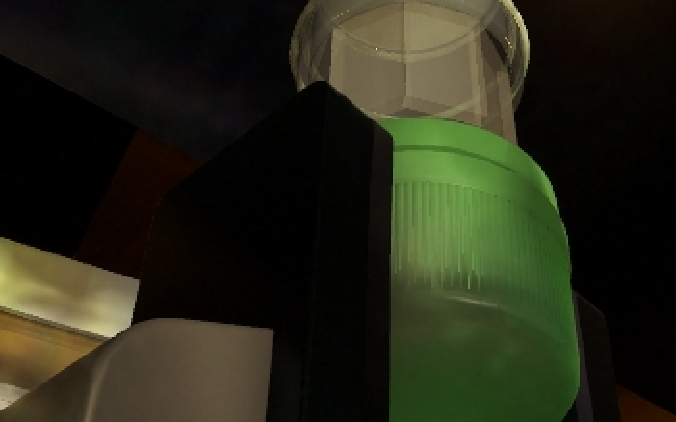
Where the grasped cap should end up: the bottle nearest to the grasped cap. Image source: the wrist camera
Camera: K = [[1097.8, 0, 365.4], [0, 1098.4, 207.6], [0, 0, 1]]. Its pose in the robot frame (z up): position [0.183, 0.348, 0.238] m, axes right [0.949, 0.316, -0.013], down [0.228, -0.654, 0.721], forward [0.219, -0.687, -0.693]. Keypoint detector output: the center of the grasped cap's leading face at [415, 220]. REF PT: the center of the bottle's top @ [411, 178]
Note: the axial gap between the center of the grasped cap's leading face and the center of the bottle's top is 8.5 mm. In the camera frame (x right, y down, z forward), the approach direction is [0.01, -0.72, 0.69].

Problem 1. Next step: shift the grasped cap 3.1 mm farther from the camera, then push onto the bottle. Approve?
Yes. It's already straight, so go ahead.
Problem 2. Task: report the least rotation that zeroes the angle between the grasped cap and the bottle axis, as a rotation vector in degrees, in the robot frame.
[-1, 0, 0]
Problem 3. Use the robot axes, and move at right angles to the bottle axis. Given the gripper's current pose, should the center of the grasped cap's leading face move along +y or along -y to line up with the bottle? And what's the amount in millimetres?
3.0 mm -y
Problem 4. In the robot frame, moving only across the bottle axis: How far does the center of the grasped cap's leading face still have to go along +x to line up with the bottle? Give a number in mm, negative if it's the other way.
0.8
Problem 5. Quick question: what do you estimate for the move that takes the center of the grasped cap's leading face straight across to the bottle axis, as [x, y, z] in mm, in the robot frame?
[0.8, -3.0, 0.0]
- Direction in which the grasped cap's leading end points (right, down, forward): [0.02, -0.74, 0.68]
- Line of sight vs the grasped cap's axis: 48°
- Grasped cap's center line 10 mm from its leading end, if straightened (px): [417, 308]
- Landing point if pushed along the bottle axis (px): [414, 154]
